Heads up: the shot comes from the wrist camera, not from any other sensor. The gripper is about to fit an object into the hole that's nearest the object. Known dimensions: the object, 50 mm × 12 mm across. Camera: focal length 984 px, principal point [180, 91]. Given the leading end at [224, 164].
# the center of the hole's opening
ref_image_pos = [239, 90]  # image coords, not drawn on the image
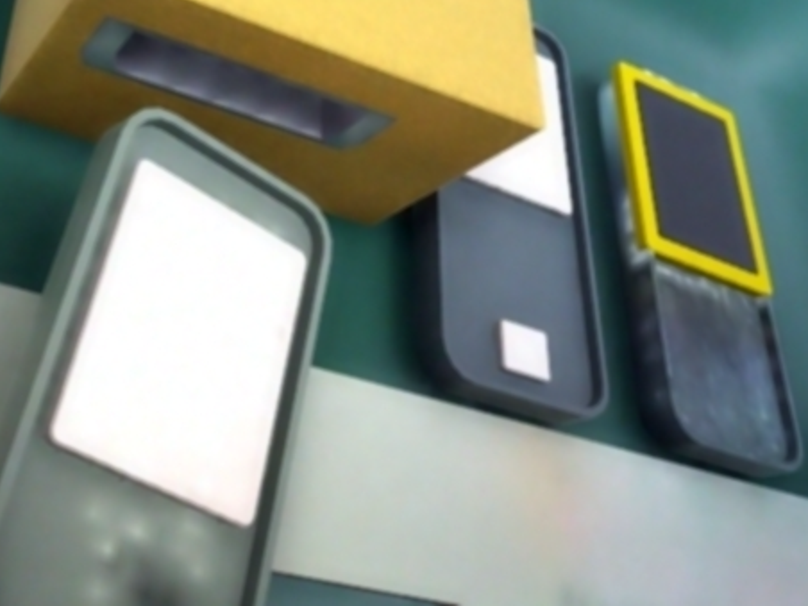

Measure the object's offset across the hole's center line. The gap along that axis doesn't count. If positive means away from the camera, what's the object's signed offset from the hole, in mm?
+3.5 mm

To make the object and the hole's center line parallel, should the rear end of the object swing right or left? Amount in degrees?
Right, 10 degrees

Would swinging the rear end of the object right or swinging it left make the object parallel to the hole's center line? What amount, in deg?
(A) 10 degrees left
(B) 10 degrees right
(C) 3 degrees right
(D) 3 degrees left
B

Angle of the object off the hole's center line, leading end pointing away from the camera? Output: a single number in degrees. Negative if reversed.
2

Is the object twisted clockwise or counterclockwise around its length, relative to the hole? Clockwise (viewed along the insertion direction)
Clockwise

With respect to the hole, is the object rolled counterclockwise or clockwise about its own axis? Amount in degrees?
Clockwise, 9 degrees

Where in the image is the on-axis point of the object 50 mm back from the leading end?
[154, 420]

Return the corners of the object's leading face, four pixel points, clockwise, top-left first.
[122, 120], [155, 101], [323, 206], [285, 220]

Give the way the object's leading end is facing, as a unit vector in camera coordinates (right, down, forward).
[0.25, -0.80, 0.54]

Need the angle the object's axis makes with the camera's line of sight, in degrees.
60 degrees

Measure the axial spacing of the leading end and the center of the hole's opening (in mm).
14.7 mm

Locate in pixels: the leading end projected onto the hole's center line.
[235, 156]

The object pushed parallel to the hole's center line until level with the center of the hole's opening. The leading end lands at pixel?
[228, 99]
